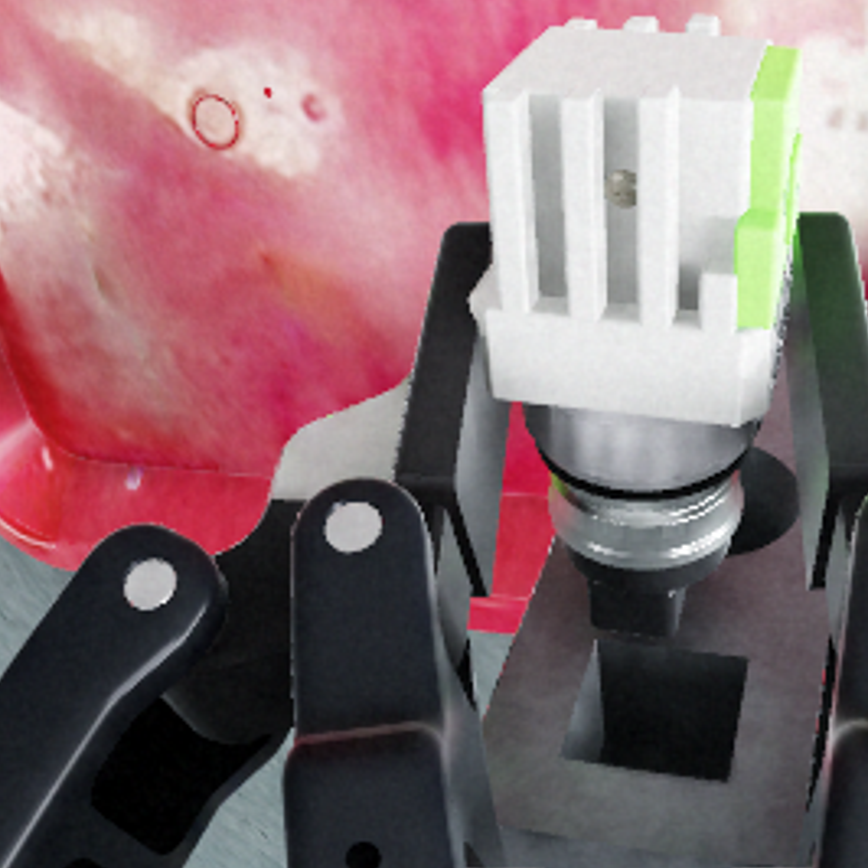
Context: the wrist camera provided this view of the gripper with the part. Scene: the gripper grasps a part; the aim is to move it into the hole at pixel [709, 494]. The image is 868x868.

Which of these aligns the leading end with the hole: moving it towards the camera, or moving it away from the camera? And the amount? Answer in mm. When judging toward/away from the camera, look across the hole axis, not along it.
Away, 21.3 mm
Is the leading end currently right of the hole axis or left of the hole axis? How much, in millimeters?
Left, 8.8 mm
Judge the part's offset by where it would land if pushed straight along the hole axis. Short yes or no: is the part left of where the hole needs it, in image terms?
Yes
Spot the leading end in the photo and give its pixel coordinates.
x=647, y=581
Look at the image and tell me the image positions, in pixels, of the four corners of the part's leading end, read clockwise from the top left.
x=622, y=524, x=700, y=533, x=674, y=644, x=588, y=632
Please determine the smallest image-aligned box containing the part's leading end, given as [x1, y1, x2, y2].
[588, 524, 700, 644]
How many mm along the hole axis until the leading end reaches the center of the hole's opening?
2.3 mm
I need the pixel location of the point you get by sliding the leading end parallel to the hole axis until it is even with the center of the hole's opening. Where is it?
x=647, y=593
